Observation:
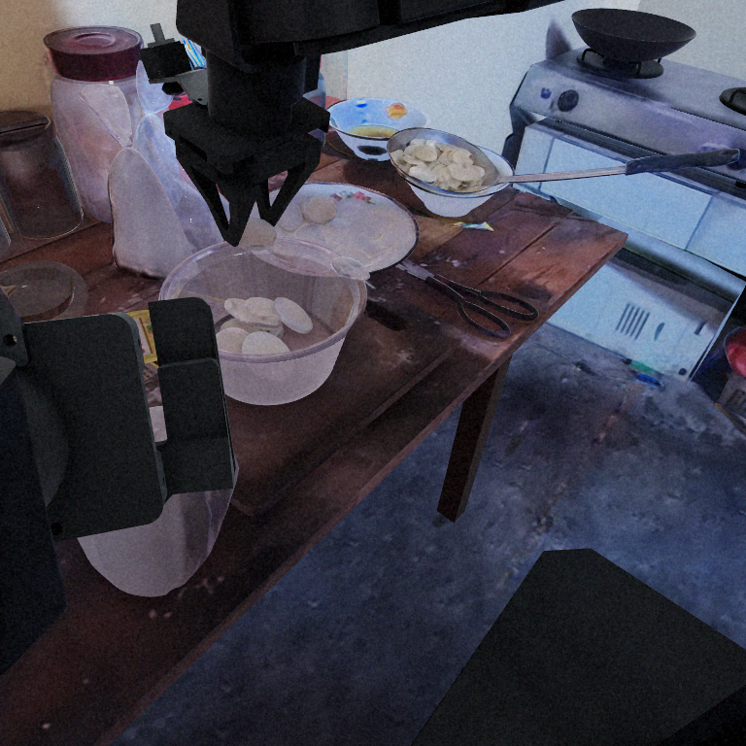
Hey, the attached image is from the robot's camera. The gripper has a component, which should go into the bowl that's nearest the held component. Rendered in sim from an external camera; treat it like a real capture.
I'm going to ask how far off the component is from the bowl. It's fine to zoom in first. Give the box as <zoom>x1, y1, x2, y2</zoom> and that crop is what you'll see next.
<zoom>50, 40, 470, 460</zoom>
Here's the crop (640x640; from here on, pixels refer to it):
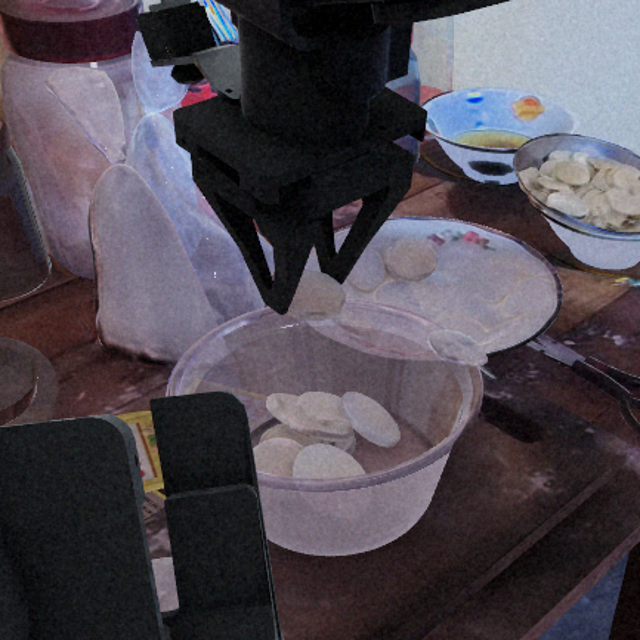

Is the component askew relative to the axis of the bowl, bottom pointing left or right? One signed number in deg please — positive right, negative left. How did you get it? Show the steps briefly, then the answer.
Bottom at (307, 298)
10 mm back along its center line: (308, 283)
If it were straight, that would be at (305, 281)
The difference has a component of 2.7 px right
At about 1.9 px/mm, that's 2.7 / 1.9 = 1.4 mm
Its tail end leans asin(1.4 / 10) = 8° that way, so its bottom points left
So: -8

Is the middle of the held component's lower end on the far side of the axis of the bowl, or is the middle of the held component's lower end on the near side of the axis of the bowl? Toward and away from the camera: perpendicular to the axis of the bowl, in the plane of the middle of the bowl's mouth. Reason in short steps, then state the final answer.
Bottom at (307, 298), bowl at (327, 379)
Gap along the axis ≈ 49.6 mm
Pushed straight in, it lands at (314, 373)
Its miss has a component of 7.5 px to the far side
Scale that way ≈ 1.02 px/mm
Offset = 7.5 / 1.02 = 7.4 mm
So: far side

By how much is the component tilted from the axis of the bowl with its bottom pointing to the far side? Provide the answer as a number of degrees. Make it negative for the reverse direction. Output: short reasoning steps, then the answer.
If it were straight, the component would be seen about 59° from end-on
It's seen about 51° from end-on
Its tail end leans 59 - 51 = 8° to the near side, so its bottom points to the far side
So: 8
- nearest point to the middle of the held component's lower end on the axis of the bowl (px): (321, 304)
